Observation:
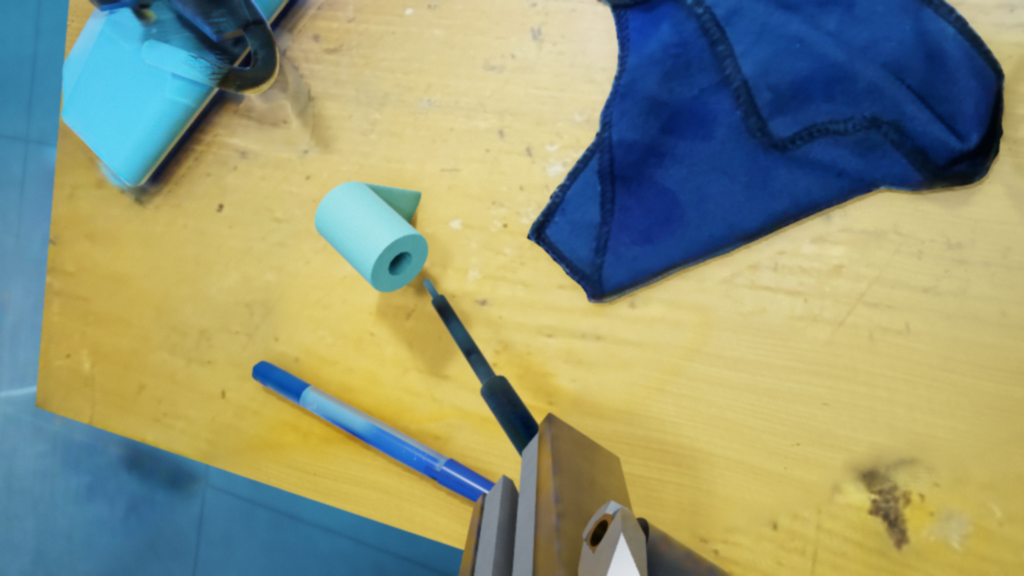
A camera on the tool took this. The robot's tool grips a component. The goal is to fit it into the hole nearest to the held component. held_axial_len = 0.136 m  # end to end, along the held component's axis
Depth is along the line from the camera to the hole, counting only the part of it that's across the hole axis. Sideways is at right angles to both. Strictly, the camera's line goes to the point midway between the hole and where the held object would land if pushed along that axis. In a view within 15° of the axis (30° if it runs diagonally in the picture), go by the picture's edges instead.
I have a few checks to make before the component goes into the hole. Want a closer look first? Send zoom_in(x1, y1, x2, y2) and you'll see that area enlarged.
zoom_in(360, 210, 510, 360)
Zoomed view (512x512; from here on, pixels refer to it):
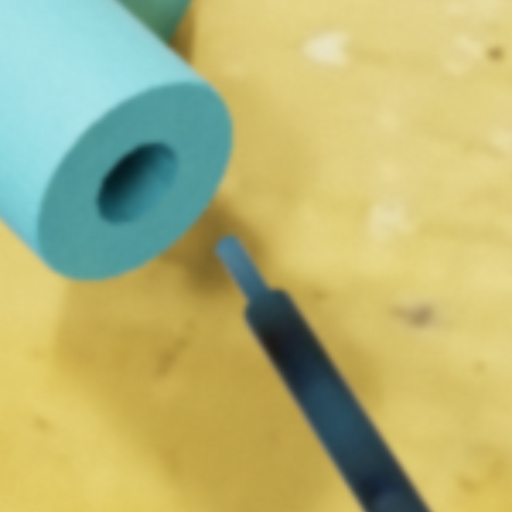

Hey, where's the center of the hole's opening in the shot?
[137, 183]

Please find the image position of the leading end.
[227, 245]

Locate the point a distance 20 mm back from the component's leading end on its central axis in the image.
[319, 385]

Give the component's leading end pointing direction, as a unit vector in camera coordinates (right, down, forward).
[-0.47, -0.61, 0.64]

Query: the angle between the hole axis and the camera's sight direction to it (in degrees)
54

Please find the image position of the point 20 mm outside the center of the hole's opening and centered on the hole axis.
[266, 304]

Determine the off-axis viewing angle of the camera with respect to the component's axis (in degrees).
46

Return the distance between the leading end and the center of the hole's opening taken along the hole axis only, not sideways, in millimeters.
16

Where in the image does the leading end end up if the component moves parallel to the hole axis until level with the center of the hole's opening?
[122, 147]

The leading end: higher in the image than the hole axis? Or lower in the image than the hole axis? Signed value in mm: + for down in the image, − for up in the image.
-1

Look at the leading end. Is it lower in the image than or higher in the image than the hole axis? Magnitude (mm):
1 mm higher

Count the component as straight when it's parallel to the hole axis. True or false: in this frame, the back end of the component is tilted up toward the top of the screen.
False

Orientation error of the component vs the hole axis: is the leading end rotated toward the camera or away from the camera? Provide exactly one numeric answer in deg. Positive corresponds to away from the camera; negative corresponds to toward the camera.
11

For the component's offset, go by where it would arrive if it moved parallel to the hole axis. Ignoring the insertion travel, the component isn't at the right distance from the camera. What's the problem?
It's too close to the camera.

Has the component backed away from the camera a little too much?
No
